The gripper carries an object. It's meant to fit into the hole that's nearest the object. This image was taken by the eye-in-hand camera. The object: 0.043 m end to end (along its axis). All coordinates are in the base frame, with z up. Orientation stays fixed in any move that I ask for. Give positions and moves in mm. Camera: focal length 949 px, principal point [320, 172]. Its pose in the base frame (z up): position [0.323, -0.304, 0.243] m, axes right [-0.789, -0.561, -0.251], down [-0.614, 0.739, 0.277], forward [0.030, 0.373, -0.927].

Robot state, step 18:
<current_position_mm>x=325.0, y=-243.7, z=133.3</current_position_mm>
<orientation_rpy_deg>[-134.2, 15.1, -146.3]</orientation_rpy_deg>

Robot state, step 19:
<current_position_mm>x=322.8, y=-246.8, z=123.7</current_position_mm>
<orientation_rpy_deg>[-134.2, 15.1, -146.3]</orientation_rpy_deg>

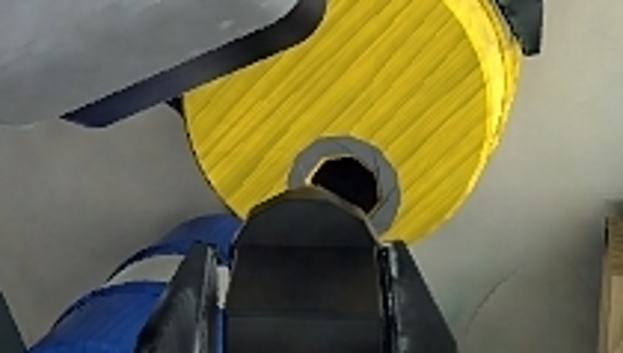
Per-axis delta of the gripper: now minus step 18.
x=-2.2, y=-3.1, z=-9.6
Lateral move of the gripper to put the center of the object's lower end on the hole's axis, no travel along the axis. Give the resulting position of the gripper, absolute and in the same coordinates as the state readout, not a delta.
x=320.2, y=-243.6, z=123.7
